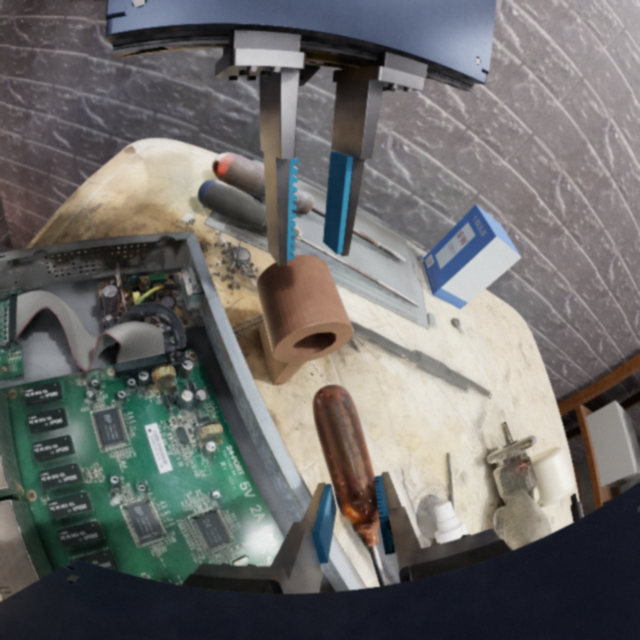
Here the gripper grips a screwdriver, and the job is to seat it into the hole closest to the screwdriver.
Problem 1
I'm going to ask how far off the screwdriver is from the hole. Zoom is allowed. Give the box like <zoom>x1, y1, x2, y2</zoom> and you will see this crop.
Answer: <zoom>170, 270, 480, 580</zoom>
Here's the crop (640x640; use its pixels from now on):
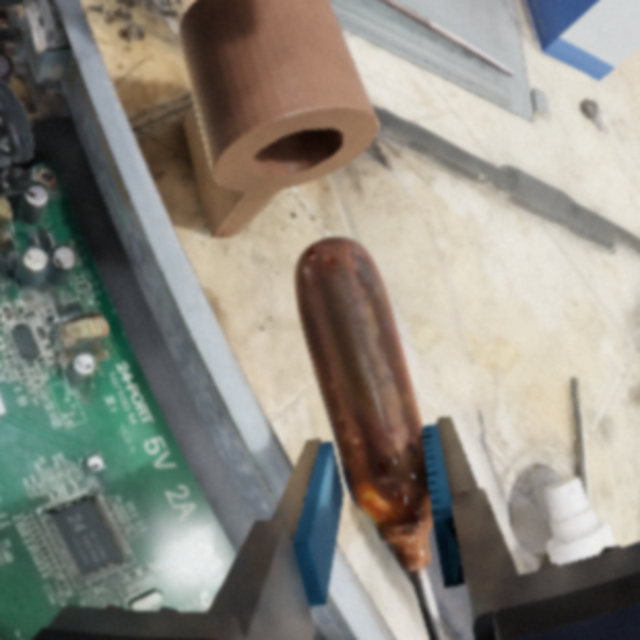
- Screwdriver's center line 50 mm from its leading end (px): [372, 413]

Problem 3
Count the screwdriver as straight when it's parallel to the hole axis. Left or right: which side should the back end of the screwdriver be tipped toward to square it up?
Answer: Right

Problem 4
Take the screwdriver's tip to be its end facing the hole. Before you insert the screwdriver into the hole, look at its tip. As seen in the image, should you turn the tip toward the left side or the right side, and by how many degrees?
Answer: The left side, 3 degrees
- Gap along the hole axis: 27.2 mm

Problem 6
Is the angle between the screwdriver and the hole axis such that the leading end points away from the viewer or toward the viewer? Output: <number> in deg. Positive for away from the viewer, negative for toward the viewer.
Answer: 12

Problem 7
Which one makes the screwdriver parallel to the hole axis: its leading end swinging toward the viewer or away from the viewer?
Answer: Toward
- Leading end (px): [325, 245]

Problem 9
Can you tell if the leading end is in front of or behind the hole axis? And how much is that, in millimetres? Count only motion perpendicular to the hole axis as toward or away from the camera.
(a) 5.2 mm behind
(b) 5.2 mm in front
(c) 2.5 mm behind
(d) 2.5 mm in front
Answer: a

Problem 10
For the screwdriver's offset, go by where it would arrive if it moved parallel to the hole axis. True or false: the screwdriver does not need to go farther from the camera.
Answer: True
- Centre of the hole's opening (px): [297, 154]
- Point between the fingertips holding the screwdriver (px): [384, 459]
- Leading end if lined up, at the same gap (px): [325, 240]
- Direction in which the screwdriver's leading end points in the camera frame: [-0.22, -0.74, 0.64]
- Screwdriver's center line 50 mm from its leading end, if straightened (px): [382, 414]
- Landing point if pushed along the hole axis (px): [298, 161]
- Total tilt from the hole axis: 12°
